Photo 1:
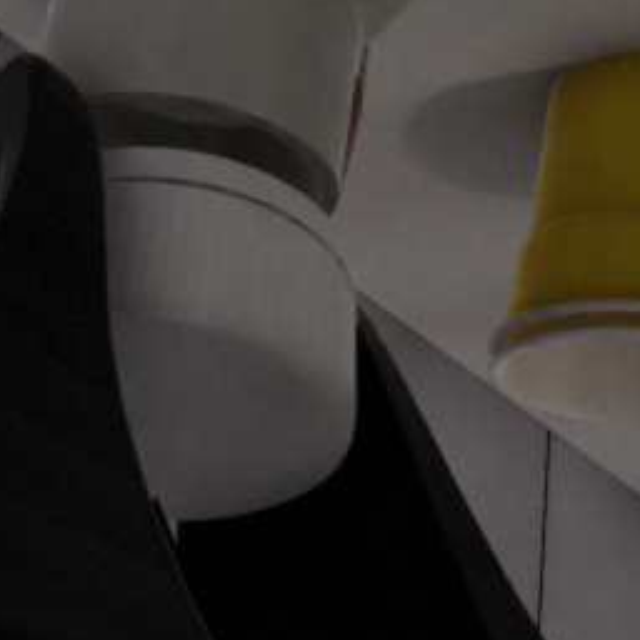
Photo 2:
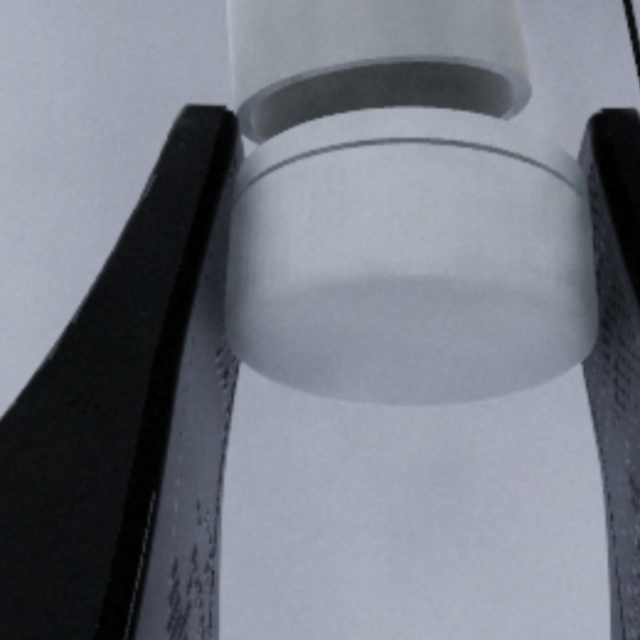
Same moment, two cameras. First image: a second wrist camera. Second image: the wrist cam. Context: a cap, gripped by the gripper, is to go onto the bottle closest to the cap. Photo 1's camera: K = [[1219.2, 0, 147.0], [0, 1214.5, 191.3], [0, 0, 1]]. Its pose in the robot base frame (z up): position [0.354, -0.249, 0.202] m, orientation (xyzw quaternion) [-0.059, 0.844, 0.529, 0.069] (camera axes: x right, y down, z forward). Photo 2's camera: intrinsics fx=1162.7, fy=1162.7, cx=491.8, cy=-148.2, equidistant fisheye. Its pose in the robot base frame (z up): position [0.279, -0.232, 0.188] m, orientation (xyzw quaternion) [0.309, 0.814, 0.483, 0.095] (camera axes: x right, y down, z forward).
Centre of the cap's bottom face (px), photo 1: [159, 279]
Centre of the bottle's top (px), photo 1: [176, 177]
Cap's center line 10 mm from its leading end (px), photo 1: [151, 362]
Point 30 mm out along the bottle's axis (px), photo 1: [121, 462]
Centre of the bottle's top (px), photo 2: [384, 112]
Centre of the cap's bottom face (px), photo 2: [410, 205]
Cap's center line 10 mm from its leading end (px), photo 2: [411, 287]
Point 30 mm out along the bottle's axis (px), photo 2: [417, 379]
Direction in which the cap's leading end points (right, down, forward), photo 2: [-0.04, -0.69, 0.73]
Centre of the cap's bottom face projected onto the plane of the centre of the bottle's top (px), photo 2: [399, 115]
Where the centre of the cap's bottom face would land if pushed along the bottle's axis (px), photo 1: [177, 187]
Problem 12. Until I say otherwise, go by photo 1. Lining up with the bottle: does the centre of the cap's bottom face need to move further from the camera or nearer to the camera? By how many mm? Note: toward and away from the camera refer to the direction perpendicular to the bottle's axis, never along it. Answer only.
2.4 mm nearer
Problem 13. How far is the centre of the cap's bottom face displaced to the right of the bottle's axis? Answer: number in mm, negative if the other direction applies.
0.3
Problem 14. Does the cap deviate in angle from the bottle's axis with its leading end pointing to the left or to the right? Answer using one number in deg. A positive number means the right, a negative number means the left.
-4
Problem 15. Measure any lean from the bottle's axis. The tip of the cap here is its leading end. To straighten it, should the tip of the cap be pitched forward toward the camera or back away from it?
The tip should be pitched forward toward the camera.
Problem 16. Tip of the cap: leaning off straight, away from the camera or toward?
Away
